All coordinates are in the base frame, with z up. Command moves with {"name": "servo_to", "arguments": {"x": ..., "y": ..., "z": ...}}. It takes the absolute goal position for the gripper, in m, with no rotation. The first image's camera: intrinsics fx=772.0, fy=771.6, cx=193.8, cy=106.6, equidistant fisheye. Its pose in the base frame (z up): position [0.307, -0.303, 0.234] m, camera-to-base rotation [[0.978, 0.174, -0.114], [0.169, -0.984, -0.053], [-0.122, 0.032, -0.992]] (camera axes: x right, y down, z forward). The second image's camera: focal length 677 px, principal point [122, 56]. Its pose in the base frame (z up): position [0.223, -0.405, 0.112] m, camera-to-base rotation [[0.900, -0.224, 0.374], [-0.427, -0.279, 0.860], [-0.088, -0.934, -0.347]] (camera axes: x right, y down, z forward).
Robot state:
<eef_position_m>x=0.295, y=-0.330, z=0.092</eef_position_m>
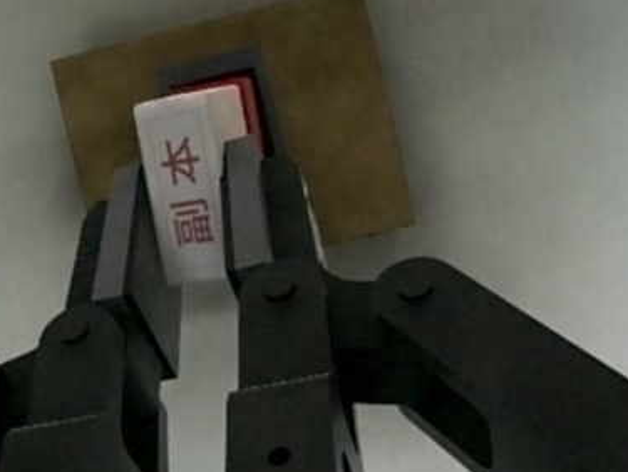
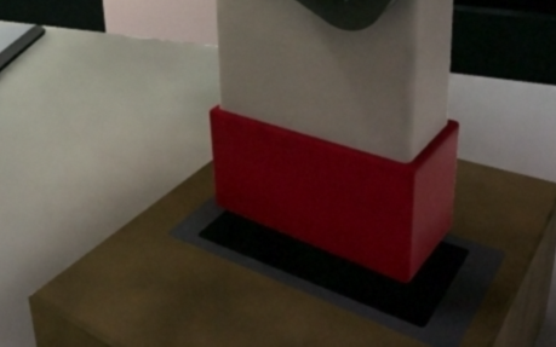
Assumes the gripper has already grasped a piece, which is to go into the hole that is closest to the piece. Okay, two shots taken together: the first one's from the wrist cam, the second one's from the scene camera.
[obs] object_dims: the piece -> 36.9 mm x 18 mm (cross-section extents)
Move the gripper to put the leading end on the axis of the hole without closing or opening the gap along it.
{"name": "servo_to", "arguments": {"x": 0.295, "y": -0.330, "z": 0.092}}
